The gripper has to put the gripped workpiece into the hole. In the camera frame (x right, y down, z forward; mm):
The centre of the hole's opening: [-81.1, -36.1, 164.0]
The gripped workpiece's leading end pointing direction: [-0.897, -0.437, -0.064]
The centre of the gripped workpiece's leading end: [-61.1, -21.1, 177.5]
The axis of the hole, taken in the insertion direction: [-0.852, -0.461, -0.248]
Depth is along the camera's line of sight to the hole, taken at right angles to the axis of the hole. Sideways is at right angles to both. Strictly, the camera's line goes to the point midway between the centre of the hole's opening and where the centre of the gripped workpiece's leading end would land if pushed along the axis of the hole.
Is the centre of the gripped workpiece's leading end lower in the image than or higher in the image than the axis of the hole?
Lower

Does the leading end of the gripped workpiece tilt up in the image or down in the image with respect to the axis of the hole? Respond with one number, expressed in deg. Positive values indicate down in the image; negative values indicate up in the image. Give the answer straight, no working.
2.0

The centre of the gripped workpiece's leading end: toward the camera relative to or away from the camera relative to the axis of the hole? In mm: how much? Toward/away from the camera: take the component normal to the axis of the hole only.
7.1 mm away

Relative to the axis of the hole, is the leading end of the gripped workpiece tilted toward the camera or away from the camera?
Away
